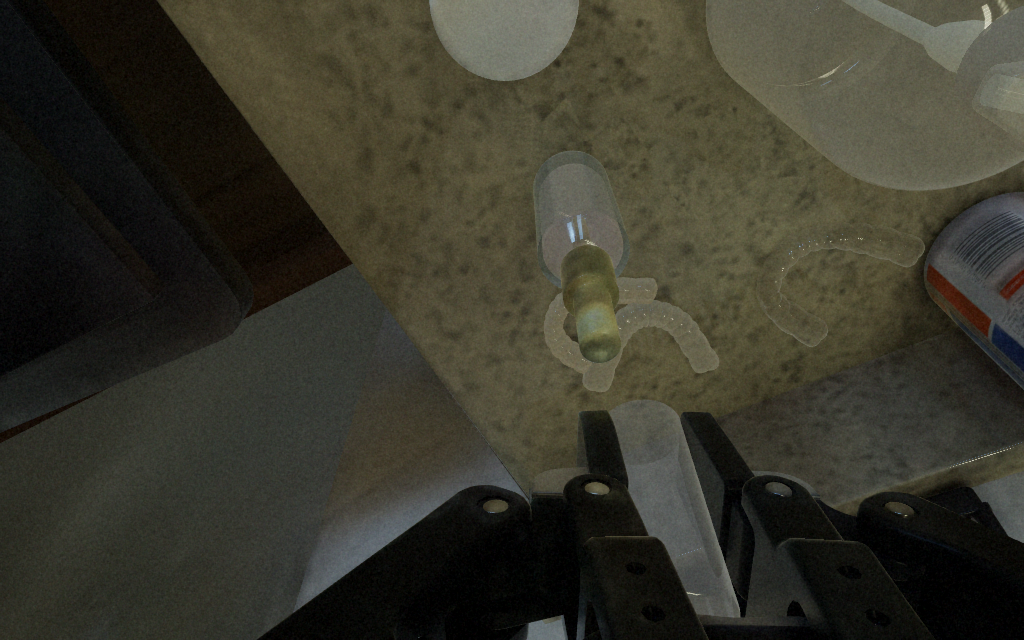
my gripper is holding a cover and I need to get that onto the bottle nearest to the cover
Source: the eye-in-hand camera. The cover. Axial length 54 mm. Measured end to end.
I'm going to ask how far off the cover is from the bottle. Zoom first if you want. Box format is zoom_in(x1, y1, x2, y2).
zoom_in(480, 260, 850, 630)
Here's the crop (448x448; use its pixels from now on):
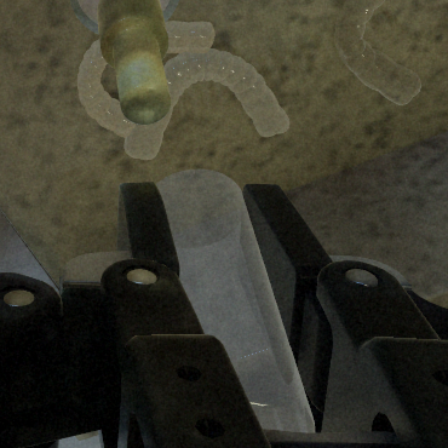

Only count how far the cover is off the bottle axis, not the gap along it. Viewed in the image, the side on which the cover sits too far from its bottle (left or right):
Right

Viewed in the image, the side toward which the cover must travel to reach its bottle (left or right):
Left

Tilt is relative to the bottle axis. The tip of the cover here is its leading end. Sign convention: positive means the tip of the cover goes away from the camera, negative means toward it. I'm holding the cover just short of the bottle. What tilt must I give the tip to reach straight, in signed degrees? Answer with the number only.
-2

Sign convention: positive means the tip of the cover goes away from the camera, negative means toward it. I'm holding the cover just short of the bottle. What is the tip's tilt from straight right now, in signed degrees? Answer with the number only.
2
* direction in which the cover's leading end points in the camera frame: [0.01, -0.50, 0.87]
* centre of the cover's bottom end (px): (193, 209)
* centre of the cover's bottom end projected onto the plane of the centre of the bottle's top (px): (173, 121)
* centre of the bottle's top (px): (146, 106)

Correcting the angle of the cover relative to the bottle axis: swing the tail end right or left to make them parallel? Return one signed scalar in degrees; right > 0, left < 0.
-1
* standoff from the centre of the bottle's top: 31 mm

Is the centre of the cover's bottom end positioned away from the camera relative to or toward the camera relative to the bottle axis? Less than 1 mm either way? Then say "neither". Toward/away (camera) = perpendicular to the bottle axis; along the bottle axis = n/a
away

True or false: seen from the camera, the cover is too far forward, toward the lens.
False
